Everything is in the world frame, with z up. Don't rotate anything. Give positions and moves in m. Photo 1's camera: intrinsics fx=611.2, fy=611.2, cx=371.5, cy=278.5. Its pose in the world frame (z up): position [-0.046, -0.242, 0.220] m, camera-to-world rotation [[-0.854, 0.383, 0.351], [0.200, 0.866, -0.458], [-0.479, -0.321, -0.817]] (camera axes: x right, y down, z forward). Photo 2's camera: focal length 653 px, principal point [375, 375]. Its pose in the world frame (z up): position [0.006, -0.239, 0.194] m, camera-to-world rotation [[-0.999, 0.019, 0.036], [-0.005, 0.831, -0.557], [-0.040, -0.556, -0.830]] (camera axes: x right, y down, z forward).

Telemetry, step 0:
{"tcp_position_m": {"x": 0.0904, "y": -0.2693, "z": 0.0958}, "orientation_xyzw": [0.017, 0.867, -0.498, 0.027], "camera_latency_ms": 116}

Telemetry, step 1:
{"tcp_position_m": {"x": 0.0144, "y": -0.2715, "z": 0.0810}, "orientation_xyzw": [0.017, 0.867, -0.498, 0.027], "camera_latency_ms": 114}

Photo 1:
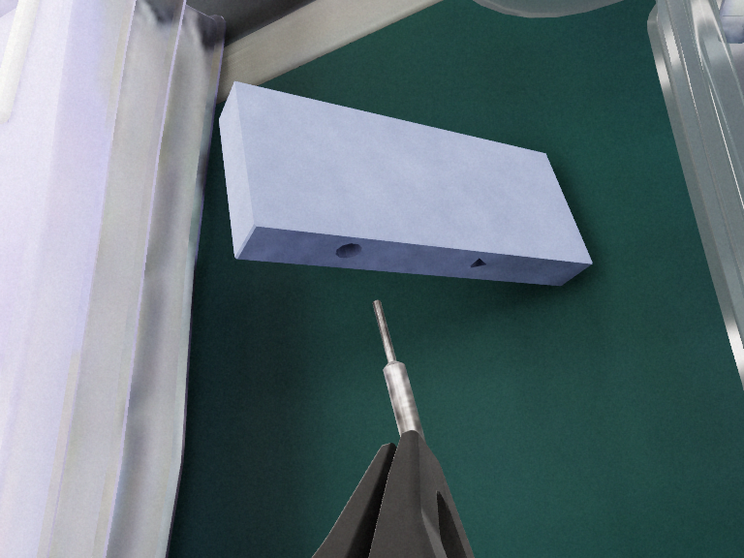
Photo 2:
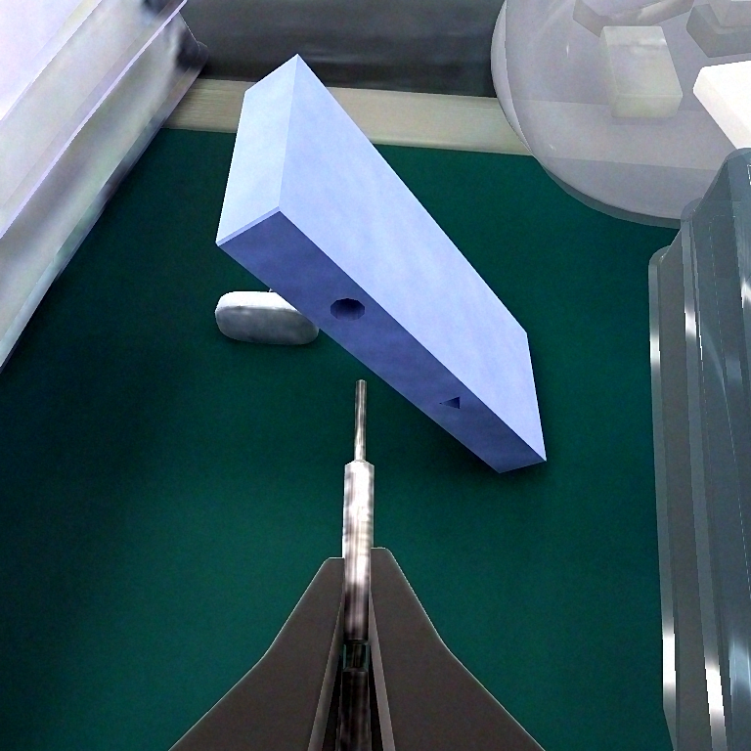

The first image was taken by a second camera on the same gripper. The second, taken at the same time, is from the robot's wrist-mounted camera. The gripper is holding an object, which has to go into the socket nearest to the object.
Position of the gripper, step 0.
{"x": 0.0904, "y": -0.2693, "z": 0.0958}
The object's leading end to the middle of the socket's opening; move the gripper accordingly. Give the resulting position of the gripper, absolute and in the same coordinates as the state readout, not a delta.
{"x": 0.0174, "y": -0.2874, "z": 0.0850}
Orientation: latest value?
[0.017, 0.867, -0.498, 0.027]
